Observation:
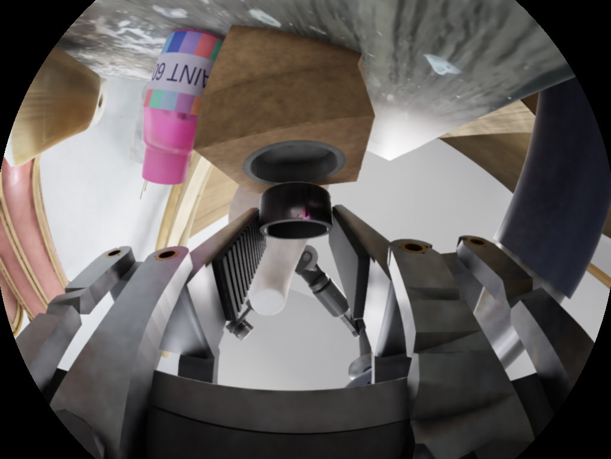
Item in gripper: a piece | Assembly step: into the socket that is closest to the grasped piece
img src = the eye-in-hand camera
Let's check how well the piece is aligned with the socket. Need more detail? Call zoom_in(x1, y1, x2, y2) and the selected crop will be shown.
zoom_in(240, 100, 430, 290)
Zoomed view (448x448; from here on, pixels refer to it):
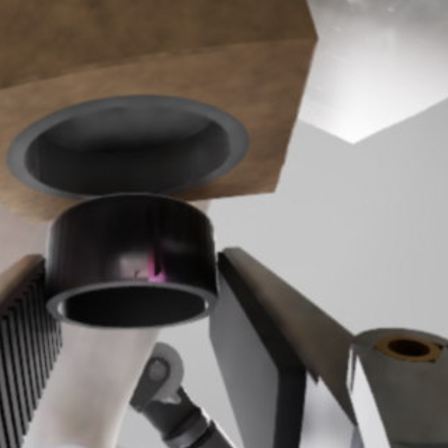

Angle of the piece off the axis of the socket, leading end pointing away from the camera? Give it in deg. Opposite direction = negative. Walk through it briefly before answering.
If it were straight, the piece would be seen about 73° from end-on
It's seen about 65° from end-on
Its tail end leans 73 - 65 = 8° nearer to the camera, so its leading end points further from the camera
So: +8

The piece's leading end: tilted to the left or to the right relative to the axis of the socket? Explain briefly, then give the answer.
Leading end at [130, 230]
10 mm back along its center line: [131, 275]
If it were straight, that would be at [134, 276]
The difference has a component of 2.7 px to the left
At about 4.84 px/mm, that's 2.7 / 4.84 = 0.6 mm
Its tail end leans asin(0.6 / 10) = 3° that way, so its leading end points to the right
So: right

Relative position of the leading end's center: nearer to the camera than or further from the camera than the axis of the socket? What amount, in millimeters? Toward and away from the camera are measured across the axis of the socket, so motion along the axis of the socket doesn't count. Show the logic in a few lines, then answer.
Leading end at [130, 230], socket at [128, 159]
Gap along the axis ≈ 8.0 mm
Pushed straight in, it lands at [128, 195]
Its miss has a component of 35.9 px further from the camera
Scale that way ≈ 1.92 px/mm
Offset = 35.9 / 1.92 = 18.7 mm
So: further, 18.7 mm

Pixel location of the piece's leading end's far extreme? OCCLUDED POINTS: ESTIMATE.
[133, 260]

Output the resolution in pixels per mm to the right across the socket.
5.5

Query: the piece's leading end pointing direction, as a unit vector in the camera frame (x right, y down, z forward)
[-0.04, -0.96, 0.28]
